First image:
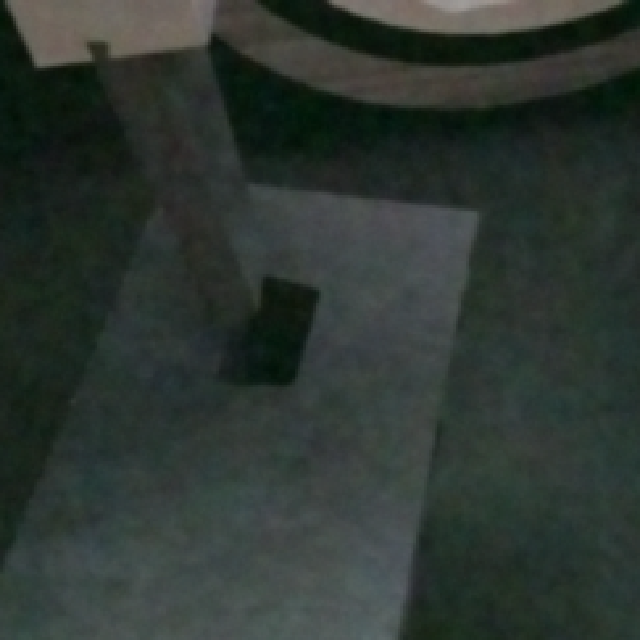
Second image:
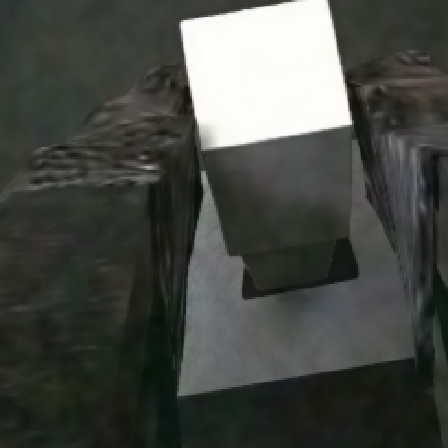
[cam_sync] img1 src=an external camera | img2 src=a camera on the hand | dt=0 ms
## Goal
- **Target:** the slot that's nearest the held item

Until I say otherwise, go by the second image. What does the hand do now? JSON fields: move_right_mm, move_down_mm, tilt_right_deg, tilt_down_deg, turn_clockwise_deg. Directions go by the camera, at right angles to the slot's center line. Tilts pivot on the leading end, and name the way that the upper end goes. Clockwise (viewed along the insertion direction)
{"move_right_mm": -0.2, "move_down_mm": -2.6, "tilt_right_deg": -16, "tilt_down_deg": -11, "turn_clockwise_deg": 5}
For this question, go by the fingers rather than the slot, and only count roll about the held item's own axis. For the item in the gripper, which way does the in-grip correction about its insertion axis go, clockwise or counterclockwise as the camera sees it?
clockwise
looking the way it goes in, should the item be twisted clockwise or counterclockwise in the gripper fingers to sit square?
clockwise
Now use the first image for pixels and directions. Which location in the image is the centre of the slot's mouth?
(270, 330)
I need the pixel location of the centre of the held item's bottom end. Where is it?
(242, 290)
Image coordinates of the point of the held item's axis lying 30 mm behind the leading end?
(142, 12)
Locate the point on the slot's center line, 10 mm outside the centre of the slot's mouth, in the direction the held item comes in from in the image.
(274, 236)
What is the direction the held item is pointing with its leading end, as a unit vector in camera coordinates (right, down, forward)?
[0.28, 0.41, 0.87]
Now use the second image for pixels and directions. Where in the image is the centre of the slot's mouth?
(298, 264)
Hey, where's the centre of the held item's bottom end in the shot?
(290, 270)
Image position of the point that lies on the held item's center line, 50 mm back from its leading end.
(272, 134)
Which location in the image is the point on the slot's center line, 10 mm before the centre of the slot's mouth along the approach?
(272, 231)
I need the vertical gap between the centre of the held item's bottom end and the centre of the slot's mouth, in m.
0.0041 m
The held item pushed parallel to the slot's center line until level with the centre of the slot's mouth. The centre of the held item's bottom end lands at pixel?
(300, 283)
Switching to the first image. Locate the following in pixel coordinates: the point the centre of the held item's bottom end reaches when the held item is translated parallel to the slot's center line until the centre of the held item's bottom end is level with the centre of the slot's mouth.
(241, 327)
